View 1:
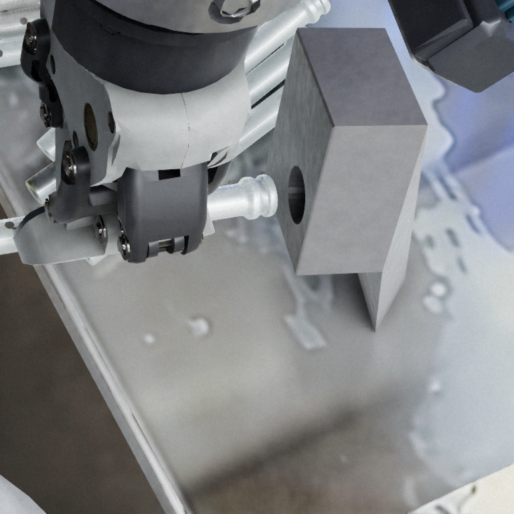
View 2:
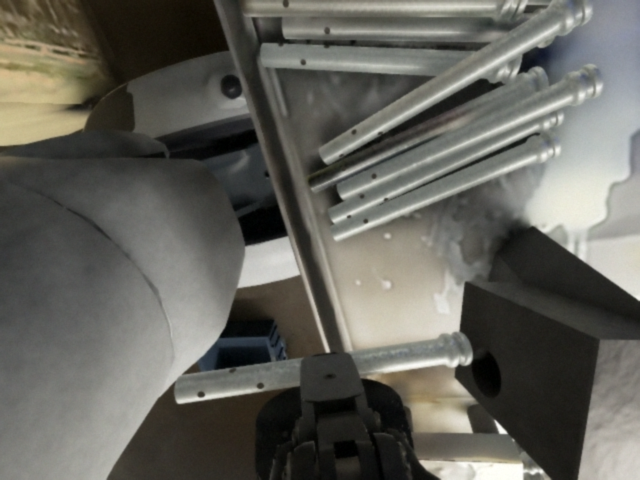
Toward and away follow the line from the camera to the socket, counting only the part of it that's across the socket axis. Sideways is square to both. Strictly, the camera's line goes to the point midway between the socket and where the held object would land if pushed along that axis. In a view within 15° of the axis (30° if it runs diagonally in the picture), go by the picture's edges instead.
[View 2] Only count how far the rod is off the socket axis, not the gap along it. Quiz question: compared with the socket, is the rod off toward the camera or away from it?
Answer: Away from it
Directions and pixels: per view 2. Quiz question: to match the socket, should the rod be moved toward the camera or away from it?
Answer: Toward it
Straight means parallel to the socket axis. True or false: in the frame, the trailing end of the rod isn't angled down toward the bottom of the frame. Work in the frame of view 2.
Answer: False
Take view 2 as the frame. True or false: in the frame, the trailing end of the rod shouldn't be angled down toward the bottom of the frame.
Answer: True
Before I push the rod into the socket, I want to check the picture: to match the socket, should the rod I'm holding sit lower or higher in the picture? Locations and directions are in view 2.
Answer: lower
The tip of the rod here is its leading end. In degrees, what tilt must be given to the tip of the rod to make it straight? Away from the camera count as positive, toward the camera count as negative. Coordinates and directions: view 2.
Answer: +5°
